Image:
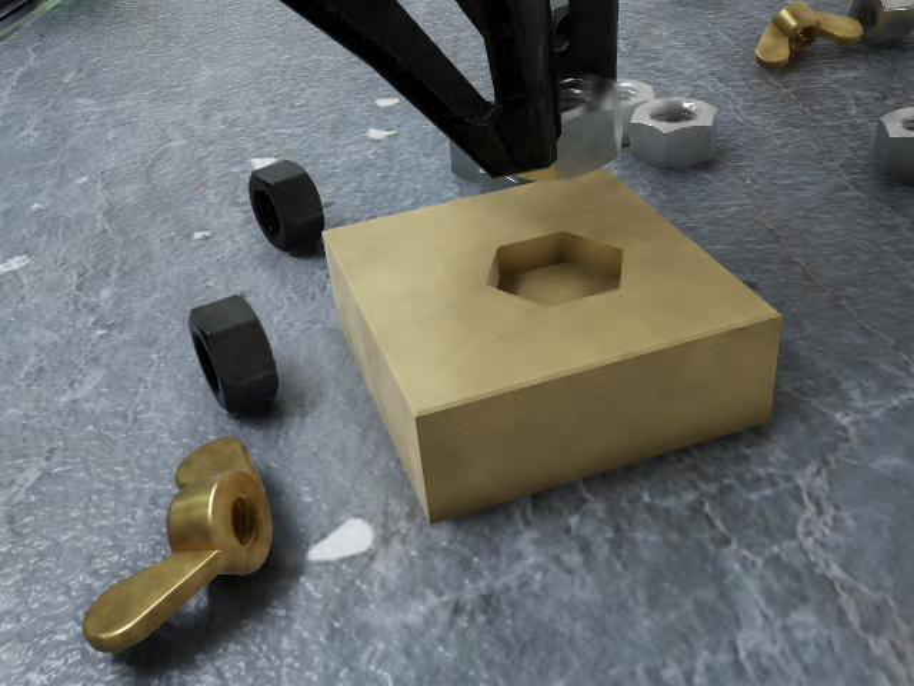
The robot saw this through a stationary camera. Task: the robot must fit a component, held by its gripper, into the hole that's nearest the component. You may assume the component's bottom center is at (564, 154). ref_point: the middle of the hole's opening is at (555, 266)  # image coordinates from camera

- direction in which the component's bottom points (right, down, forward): [0.22, 0.79, 0.57]
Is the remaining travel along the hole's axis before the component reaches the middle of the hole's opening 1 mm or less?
no
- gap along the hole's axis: 16.3 mm
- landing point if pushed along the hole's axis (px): (566, 224)
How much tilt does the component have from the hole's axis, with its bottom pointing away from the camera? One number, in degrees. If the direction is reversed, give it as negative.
2
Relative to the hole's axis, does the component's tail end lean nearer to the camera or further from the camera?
nearer
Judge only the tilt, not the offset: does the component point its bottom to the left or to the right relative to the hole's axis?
right
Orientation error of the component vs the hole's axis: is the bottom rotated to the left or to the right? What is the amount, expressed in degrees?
right, 8°
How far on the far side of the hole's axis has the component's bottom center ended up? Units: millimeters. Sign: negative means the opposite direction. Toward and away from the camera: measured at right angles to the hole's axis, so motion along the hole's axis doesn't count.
18.1
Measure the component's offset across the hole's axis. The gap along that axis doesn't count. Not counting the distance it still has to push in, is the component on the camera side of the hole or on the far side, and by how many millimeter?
On the far side, 18.1 mm.
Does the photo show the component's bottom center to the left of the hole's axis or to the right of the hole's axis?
right
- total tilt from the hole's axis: 8°
